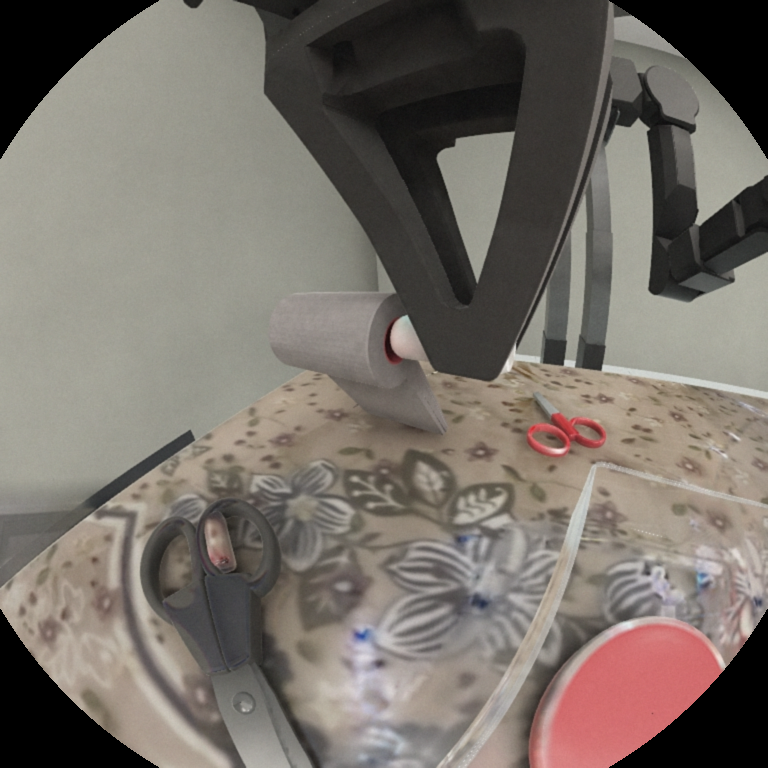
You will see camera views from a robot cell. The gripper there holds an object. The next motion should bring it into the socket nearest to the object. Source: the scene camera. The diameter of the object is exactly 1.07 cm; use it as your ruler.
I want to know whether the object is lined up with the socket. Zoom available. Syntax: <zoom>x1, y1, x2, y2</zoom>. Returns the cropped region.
<zoom>330, 290, 450, 410</zoom>
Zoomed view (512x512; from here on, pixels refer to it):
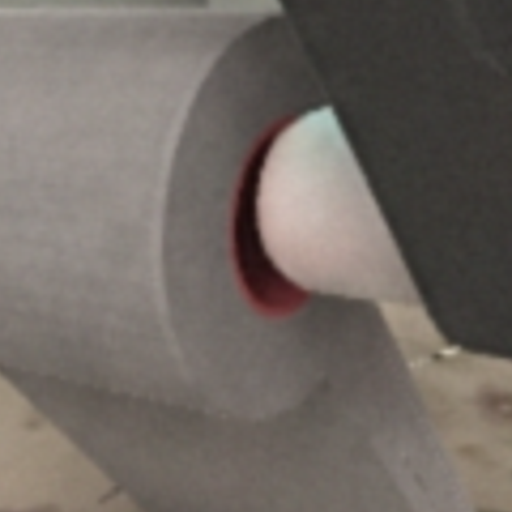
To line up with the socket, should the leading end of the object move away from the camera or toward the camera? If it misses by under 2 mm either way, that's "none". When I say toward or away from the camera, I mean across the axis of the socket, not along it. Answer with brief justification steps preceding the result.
Leading end at x=301, y=197, socket at x=288, y=217
Gap along the axis ≈ 2.4 mm
Pushed straight in, it lands at x=267, y=193
Its miss has a component of 23.5 px toward the camera
Scale that way ≈ 8.81 px/mm
Offset = 23.5 / 8.81 = 2.7 mm
So: away
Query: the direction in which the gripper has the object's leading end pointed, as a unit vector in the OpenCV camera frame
[-0.81, -0.18, 0.55]
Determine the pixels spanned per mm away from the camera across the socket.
8.6
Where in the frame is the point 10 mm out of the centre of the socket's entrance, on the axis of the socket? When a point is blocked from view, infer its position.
x=432, y=236
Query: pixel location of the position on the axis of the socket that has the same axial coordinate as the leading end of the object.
x=321, y=221
